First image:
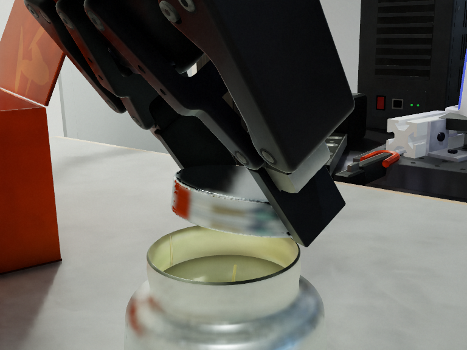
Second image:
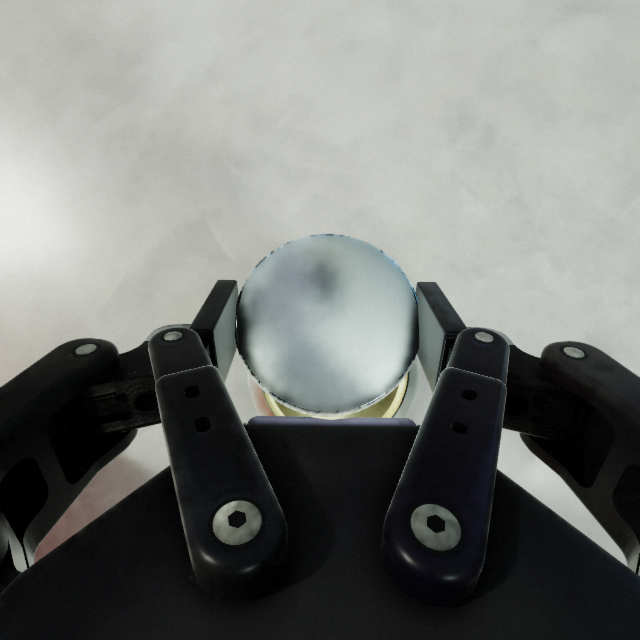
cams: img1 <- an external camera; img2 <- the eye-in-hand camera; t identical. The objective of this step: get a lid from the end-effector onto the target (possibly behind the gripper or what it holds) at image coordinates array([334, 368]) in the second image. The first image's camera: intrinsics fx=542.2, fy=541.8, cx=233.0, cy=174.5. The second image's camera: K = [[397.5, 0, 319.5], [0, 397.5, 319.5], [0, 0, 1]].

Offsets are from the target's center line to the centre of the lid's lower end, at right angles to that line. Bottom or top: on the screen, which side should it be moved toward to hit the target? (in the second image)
bottom
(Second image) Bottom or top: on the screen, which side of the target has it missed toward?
top
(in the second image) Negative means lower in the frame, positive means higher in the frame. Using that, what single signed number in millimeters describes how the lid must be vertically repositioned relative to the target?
-14.9 mm
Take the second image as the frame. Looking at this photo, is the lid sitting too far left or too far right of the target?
It's sitting too far left.
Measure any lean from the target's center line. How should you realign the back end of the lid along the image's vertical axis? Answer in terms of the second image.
Tilt it down
